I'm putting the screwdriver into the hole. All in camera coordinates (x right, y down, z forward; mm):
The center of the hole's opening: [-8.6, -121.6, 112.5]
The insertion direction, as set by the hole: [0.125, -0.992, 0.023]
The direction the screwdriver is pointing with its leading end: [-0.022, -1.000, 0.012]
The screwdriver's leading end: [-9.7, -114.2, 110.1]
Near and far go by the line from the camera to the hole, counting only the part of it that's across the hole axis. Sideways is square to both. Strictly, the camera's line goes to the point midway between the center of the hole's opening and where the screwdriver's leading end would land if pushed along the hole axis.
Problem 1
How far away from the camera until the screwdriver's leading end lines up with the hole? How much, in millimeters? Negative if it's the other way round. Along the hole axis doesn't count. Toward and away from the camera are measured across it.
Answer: 2.2

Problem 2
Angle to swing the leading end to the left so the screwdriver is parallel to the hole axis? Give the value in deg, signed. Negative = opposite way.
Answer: -8

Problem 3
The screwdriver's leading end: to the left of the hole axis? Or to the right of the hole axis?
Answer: left
